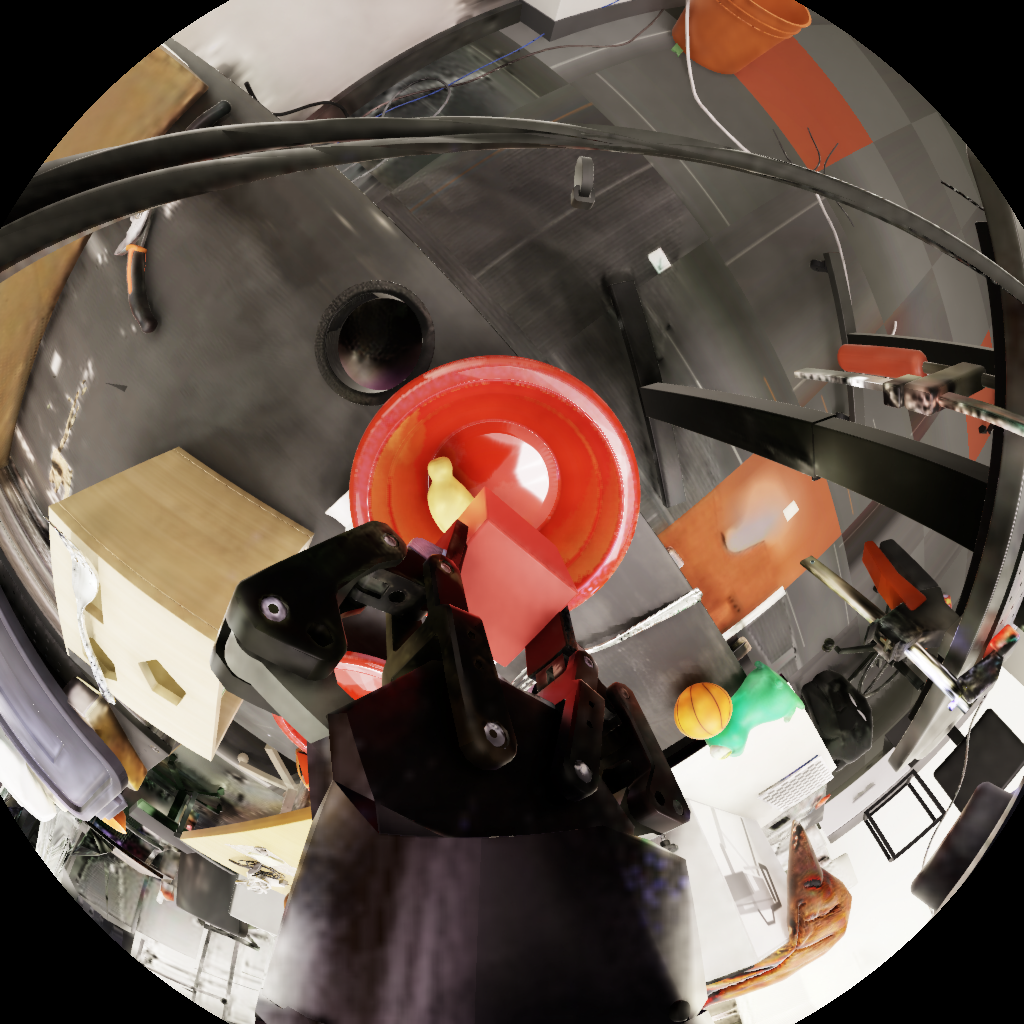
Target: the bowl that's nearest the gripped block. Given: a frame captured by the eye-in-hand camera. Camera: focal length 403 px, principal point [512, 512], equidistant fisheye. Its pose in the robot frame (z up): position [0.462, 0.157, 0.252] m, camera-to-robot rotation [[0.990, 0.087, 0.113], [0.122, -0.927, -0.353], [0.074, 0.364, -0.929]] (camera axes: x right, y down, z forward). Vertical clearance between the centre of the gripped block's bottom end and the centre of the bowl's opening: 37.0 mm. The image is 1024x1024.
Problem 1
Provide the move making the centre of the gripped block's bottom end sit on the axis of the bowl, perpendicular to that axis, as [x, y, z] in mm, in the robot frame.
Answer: [2.5, 5.6, 0.0]
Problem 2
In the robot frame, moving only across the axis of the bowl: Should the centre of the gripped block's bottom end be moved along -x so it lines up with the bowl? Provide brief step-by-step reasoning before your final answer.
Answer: Move right ≈ 3.5 mm, along [0.98, 0.18, 0.00]
Move farther from the camera ≈ -5.1 mm, along [0.18, -0.98, 0.00]
x: 3.5 × 0.98 + -5.1 × 0.18 = 2.5 mm
So: no
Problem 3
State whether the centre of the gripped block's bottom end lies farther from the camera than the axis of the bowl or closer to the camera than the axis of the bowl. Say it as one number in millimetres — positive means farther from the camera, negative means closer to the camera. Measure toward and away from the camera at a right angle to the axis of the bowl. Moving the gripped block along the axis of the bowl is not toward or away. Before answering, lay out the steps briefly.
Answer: Leading end at [492, 551], bowl at [495, 514]
Gap along the axis ≈ 37.0 mm
Pushed straight in, it lands at [490, 522]
Its miss has a component of 8.1 px farther from the camera
Scale that way ≈ 1.6 px/mm
Offset = 8.1 / 1.6 = 5.1 mm
So: 5.1
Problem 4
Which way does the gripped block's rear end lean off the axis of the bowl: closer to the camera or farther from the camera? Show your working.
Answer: Leading end at [492, 551]
30 mm back along its center line: [493, 580]
If it were straight, that would be at [494, 583]
The difference has a component of 2.9 px closer to the camera
At about 1.98 px/mm, that's 2.9 / 1.98 = 1.5 mm
Its rear end leans asin(1.5 / 30) = 3° that way, so its leading end points farther from the camera
So: closer
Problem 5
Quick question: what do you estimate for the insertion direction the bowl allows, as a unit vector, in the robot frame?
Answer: [0.00, 0.00, -1.00]
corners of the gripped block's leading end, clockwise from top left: [485, 485], [560, 549], [498, 609], [424, 554]
